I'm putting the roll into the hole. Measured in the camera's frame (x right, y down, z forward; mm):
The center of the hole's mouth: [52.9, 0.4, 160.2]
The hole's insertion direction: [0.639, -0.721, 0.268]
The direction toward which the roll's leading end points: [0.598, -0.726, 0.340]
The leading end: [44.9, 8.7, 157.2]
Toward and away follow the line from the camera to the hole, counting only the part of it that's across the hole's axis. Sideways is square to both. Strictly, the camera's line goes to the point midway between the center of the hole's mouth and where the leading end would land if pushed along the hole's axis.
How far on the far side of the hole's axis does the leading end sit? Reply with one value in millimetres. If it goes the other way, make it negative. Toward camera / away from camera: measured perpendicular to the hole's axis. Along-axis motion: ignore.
0

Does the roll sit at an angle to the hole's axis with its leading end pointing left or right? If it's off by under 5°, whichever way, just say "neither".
neither

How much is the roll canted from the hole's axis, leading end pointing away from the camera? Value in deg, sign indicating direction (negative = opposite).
4

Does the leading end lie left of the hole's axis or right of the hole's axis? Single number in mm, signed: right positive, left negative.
-1
